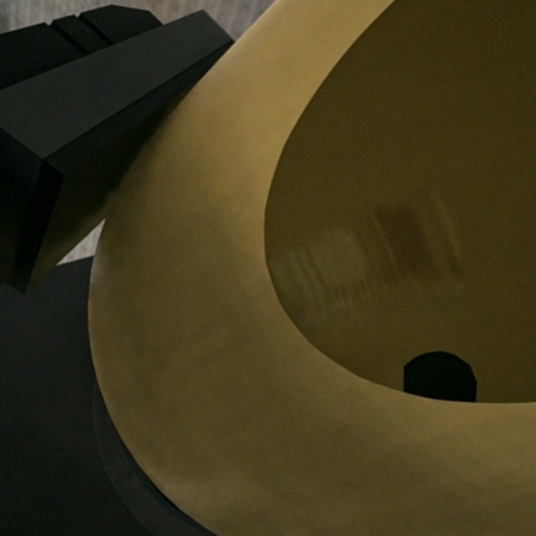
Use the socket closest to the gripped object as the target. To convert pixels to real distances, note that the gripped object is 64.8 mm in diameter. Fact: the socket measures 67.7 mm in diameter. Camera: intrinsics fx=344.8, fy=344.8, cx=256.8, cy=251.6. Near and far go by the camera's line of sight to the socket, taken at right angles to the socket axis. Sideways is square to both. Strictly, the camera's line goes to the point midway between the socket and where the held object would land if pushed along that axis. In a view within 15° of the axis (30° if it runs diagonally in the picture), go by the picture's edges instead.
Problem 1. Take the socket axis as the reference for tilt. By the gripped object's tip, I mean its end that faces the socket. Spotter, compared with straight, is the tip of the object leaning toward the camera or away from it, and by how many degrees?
Away from the camera, 2.0°

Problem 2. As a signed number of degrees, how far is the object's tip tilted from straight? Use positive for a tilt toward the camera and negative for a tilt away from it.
-2.0°

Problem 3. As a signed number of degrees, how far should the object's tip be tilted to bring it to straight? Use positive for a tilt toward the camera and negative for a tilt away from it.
+2.0°

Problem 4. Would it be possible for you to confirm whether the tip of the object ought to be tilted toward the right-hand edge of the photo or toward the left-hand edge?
It ought to be tilted toward the right-hand edge.

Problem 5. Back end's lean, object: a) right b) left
a

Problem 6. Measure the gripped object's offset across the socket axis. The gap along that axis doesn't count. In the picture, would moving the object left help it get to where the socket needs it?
No

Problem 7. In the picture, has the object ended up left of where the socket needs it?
Yes

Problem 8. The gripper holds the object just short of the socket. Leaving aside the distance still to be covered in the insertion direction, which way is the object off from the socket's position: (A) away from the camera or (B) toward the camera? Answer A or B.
A

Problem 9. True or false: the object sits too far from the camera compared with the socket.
True

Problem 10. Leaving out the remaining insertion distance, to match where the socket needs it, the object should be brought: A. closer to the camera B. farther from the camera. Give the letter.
A
